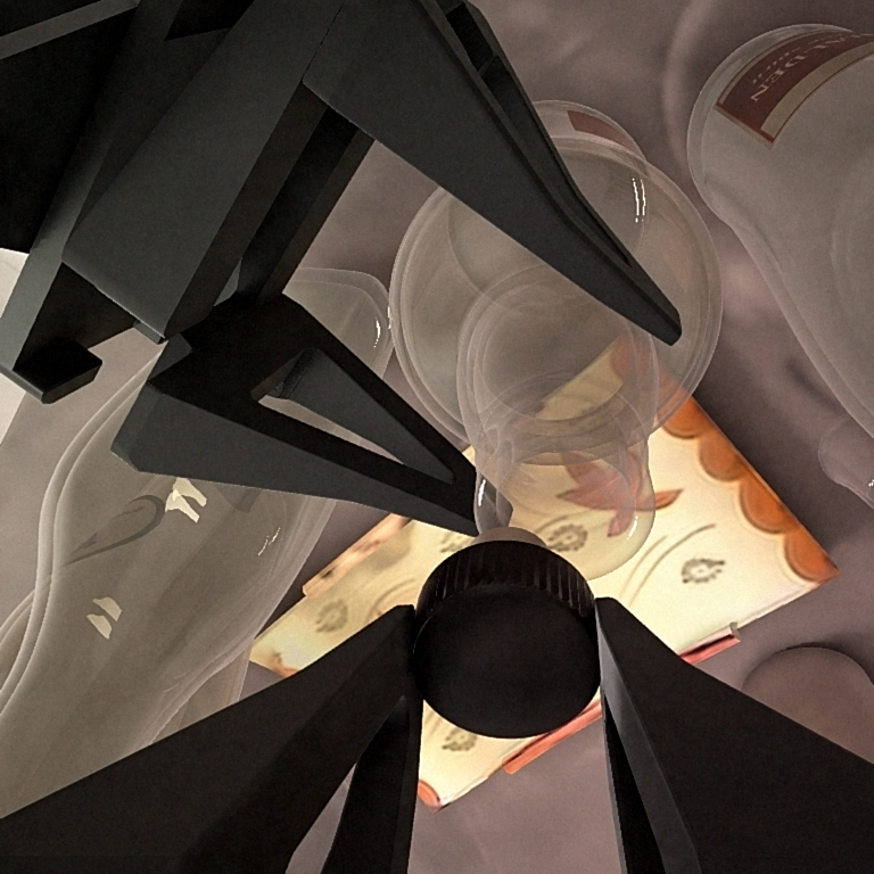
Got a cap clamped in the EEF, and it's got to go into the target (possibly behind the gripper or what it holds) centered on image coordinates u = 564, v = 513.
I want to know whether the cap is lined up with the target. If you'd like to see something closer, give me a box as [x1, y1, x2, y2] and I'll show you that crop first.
[330, 310, 780, 760]
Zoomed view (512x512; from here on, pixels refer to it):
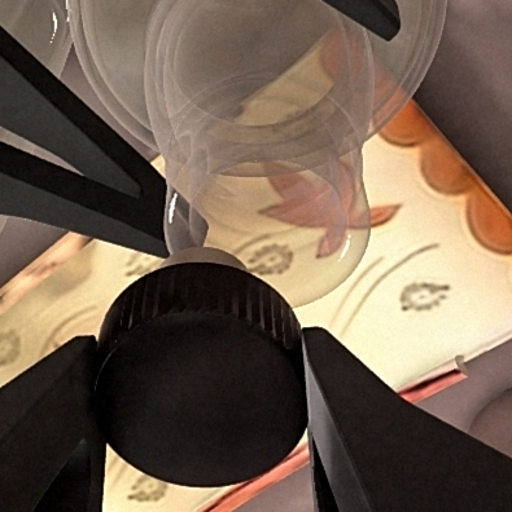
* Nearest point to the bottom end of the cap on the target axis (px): (266, 235)
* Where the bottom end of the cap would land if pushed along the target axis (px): (203, 282)

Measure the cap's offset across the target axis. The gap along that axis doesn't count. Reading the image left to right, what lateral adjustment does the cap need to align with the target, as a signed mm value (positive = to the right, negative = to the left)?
+9.4 mm

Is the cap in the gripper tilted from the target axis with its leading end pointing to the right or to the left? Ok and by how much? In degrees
Left, 1 degree

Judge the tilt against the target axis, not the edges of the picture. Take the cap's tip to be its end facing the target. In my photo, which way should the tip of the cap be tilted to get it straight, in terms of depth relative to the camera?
Toward the camera

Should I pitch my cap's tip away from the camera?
No.
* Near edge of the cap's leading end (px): (202, 242)
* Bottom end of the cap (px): (203, 287)
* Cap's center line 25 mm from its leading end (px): (199, 395)
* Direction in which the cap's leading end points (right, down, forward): [0.09, -0.42, 0.90]

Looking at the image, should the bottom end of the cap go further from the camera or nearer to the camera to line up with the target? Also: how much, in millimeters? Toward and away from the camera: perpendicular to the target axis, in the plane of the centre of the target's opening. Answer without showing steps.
Nearer, 9.3 mm
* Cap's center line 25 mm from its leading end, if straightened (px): (197, 402)
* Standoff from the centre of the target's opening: 1.1 mm
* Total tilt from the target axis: 3 degrees
